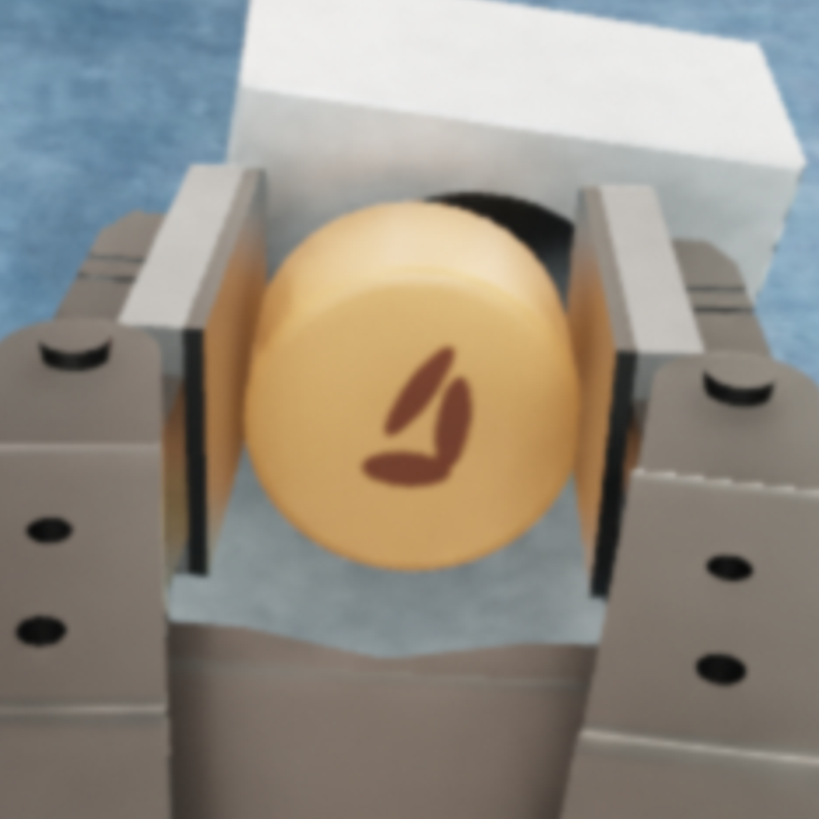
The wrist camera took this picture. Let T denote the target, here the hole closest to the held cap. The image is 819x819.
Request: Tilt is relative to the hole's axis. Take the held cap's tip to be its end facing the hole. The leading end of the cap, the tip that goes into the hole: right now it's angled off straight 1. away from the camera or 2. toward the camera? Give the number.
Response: 1
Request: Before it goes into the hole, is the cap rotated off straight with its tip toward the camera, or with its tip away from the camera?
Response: It's rotated with its tip away from the camera.
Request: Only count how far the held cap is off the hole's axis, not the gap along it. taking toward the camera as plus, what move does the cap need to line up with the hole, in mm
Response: -2.2 mm
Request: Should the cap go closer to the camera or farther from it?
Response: Farther
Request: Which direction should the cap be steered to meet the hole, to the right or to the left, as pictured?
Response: It should be steered to the right.
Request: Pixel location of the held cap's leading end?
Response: [411, 349]
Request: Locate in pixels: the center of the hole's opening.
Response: [465, 324]
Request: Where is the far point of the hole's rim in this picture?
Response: [470, 441]
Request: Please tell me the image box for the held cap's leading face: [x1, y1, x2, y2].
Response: [254, 200, 567, 488]
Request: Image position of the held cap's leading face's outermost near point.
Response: [402, 200]
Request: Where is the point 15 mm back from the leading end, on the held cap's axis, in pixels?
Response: [413, 416]
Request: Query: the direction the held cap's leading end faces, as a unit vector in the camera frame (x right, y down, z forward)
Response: [-0.02, -0.26, 0.97]
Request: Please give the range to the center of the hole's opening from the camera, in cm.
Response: 17.1 cm
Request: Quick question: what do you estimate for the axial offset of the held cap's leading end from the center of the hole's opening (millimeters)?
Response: 6.4 mm
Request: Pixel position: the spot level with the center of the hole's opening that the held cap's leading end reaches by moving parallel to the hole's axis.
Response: [410, 309]
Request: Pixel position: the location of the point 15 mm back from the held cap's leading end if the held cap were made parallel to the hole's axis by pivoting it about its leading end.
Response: [414, 454]
